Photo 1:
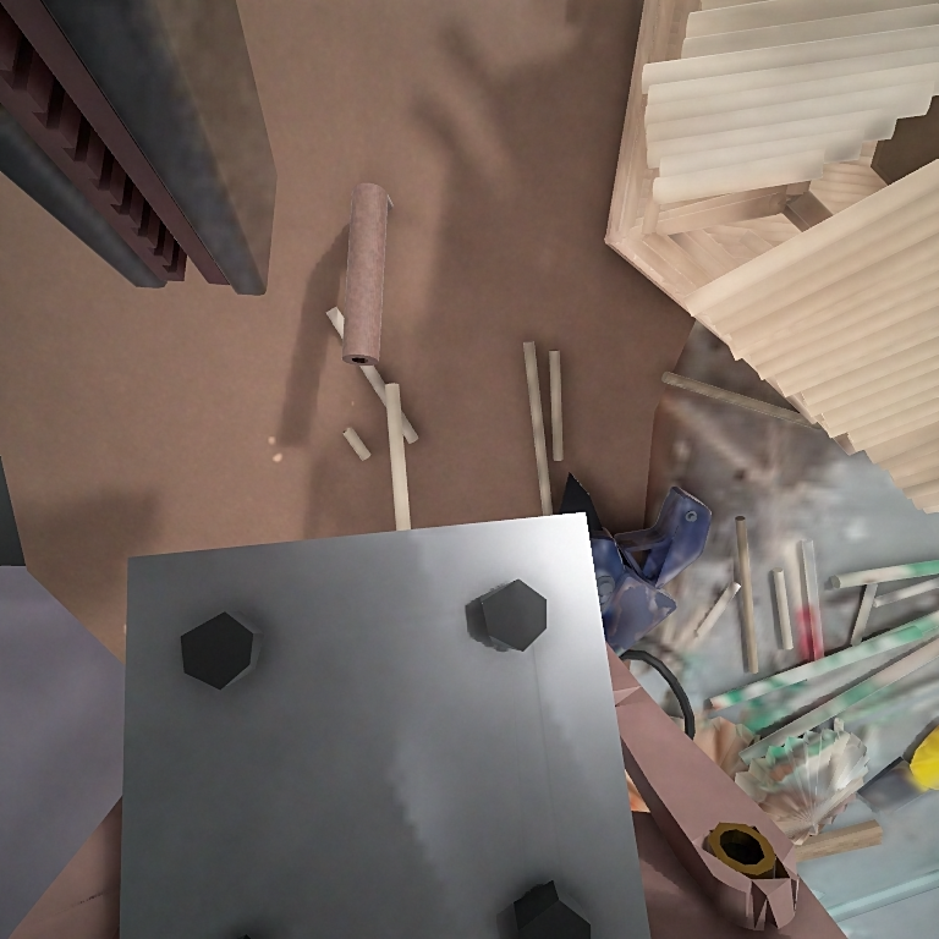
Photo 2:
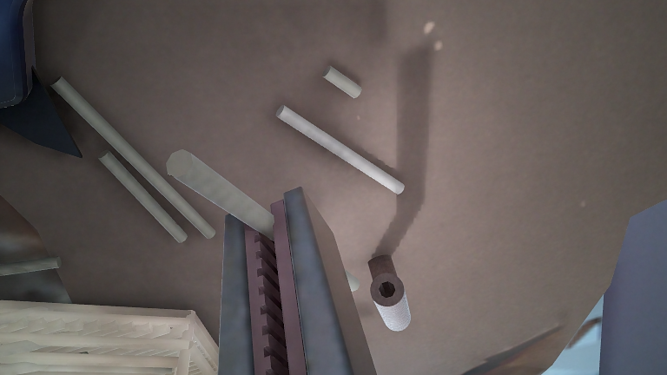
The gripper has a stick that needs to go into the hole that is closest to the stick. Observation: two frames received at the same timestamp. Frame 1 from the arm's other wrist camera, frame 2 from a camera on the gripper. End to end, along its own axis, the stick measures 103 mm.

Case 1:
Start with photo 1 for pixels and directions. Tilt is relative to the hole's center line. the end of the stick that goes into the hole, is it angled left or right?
left
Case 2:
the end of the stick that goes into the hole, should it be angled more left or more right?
right
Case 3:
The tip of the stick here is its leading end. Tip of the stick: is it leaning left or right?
Left.
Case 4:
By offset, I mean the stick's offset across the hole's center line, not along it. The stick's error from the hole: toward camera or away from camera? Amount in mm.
Away from camera, 2.7 mm.
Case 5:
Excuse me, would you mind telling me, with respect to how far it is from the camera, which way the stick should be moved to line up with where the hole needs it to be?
Nearer the camera
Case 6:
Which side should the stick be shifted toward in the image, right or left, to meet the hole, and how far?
Left, 9.9 mm
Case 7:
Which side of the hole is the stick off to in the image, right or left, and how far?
Right, 9.9 mm
